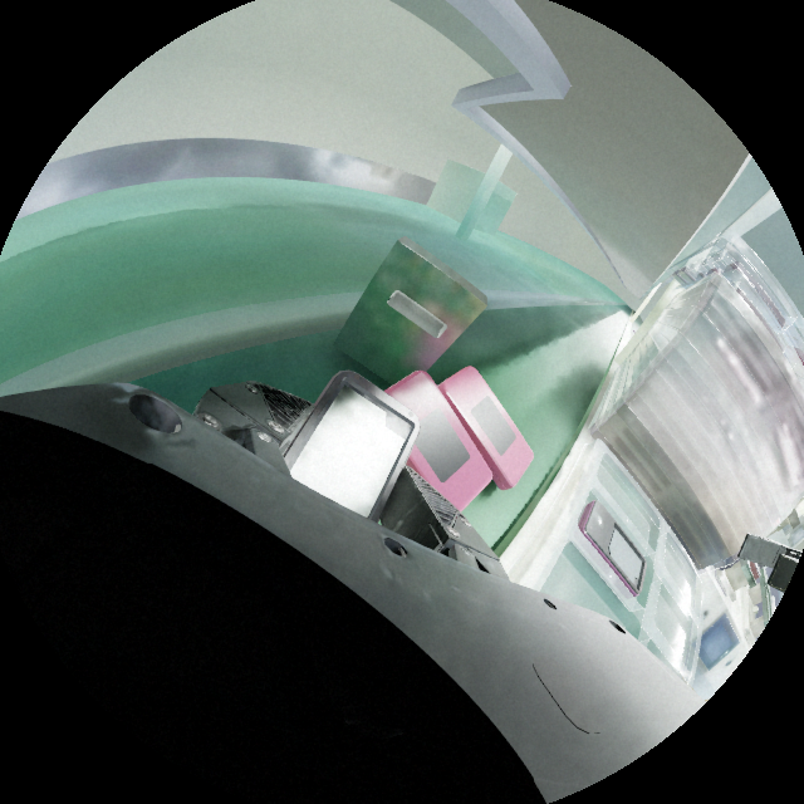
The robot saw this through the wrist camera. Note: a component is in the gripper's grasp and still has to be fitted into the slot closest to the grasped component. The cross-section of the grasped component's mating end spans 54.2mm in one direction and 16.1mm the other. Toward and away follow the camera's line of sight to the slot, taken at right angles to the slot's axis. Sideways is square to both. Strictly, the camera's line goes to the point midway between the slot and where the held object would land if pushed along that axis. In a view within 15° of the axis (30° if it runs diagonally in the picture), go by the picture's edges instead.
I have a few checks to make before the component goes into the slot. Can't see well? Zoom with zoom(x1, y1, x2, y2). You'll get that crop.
zoom(220, 240, 550, 570)
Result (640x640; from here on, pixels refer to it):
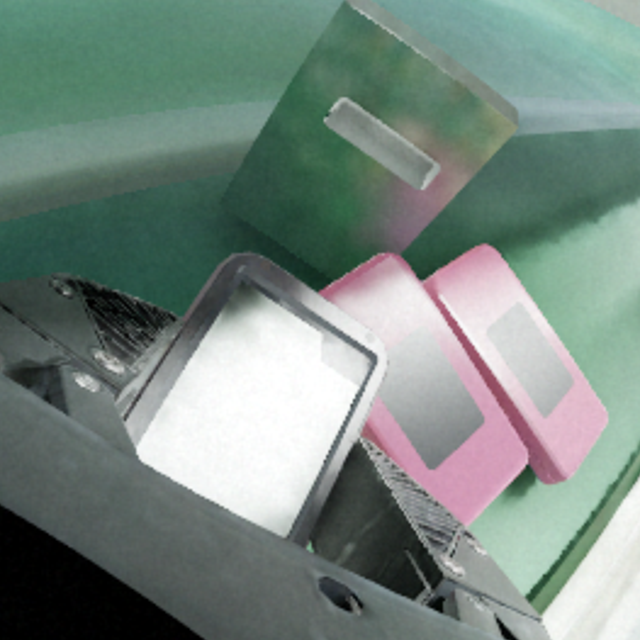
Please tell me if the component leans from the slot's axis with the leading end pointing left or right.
right
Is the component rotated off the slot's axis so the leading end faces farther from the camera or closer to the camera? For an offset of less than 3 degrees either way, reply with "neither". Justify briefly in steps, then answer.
If it were straight, the component would be seen about 43° from end-on
It's seen about 61° from end-on
Its tail end leans 61 - 43 = 18° farther from the camera, so its leading end points closer to the camera
=> closer
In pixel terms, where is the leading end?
[312, 301]
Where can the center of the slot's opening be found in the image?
[382, 144]
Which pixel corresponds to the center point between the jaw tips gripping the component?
[245, 414]
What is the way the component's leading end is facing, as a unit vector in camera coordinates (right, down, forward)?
[0.40, -0.77, 0.50]
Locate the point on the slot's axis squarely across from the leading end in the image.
[303, 302]
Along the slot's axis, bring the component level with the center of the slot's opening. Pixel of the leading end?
[388, 142]
